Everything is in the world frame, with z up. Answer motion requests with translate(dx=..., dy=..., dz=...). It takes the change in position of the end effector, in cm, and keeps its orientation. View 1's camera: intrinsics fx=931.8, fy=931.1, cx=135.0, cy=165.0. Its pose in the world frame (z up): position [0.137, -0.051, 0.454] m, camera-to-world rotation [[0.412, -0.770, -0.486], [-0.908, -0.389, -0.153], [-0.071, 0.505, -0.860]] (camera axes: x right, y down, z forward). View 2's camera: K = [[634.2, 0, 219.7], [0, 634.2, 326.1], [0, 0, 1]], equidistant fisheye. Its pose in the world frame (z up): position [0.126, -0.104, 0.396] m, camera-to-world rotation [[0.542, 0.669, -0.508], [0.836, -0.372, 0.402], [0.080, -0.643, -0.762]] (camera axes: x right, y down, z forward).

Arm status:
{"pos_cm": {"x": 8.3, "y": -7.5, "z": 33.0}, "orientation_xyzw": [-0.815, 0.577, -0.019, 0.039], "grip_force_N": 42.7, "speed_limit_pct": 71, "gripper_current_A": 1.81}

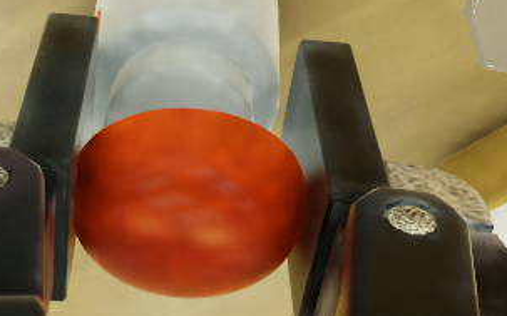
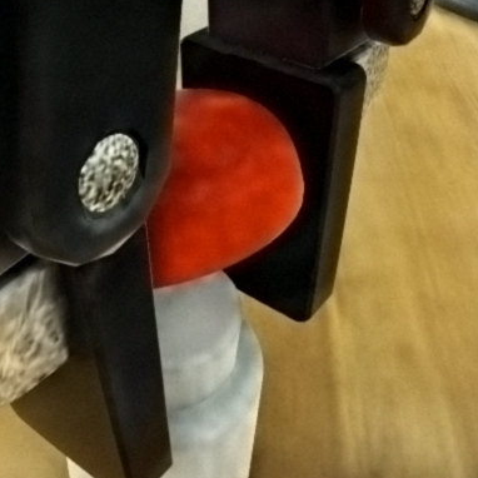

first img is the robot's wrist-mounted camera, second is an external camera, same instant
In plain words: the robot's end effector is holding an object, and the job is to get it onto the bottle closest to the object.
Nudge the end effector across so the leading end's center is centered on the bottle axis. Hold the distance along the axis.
translate(dx=-0.3, dy=0.1, dz=0.0)
